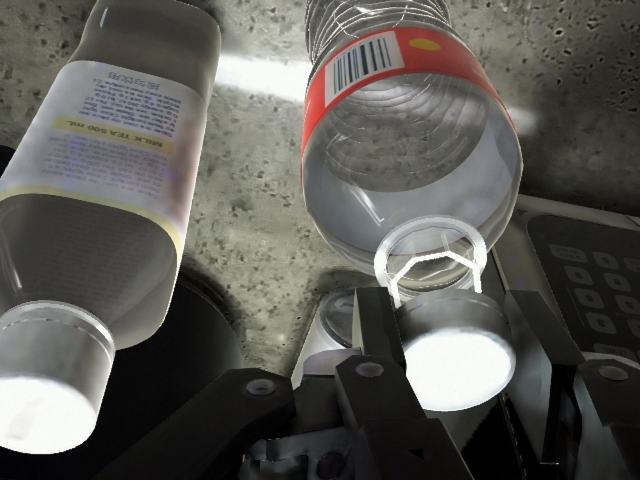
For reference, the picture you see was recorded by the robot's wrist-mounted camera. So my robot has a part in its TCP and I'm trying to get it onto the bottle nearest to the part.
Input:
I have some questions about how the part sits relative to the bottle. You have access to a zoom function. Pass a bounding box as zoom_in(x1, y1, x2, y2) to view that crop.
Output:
zoom_in(330, 190, 560, 420)
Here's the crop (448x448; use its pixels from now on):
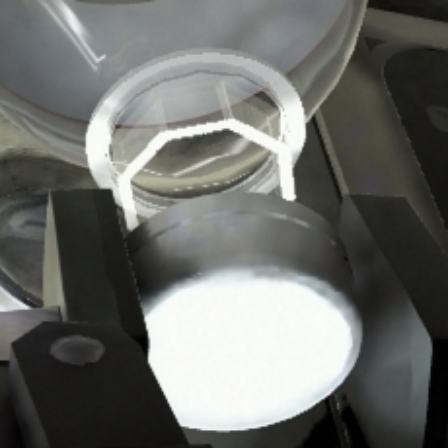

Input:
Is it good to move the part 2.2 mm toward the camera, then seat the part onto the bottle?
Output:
No. That move goes the wrong way. Shift the part 2.2 mm away from the camera. Then guide it straight on.

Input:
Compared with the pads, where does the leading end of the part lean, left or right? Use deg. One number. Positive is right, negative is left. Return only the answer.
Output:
-0.7

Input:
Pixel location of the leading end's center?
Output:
[224, 280]

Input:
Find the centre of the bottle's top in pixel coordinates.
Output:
[207, 189]

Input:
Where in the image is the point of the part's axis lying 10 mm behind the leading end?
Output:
[237, 345]

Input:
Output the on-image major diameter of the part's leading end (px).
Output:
248 px

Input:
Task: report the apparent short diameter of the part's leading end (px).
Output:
169 px

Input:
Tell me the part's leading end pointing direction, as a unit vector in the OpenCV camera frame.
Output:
[-0.01, -0.61, 0.79]

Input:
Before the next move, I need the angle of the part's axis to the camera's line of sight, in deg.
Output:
46.1°

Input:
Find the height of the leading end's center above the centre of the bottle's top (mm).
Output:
17.8 mm

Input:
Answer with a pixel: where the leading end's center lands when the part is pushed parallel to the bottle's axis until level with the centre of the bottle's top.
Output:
[200, 178]

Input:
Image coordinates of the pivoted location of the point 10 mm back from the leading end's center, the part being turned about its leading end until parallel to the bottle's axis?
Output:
[239, 345]
